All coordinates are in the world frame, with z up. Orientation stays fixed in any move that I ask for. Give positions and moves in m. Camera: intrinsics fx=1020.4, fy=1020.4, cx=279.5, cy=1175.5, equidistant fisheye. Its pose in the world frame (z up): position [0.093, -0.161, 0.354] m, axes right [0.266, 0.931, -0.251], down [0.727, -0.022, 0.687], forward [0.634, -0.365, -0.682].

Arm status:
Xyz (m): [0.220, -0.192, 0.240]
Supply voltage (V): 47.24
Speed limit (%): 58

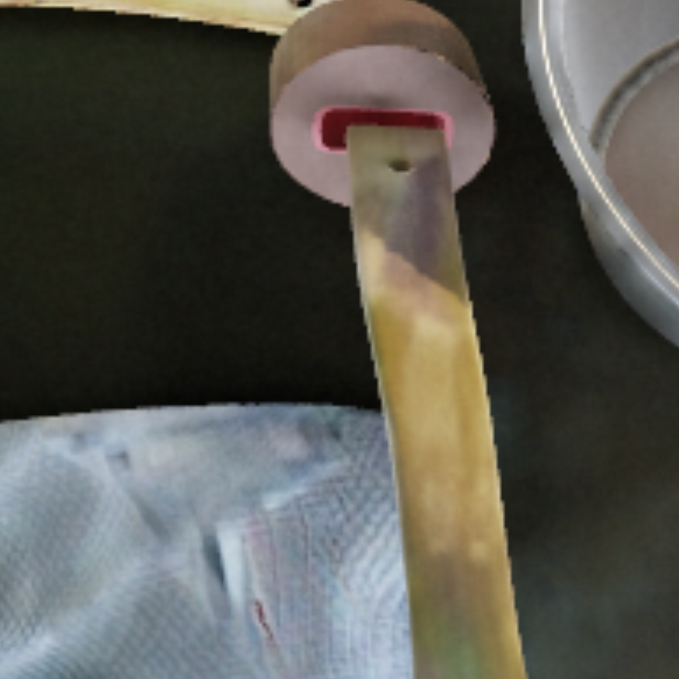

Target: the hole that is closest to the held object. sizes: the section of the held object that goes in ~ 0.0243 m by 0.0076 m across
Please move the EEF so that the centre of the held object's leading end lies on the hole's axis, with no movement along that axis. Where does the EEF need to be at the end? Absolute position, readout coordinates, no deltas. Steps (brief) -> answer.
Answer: Now at [0.220, -0.192, 0.240]
Move by [0.000, -0.003, 0.000]
x: 0.220 + 0.000 = 0.220
y: -0.192 - 0.003 = -0.195
z: 0.240 + 0.000 = 0.240
So: [0.220, -0.195, 0.240]
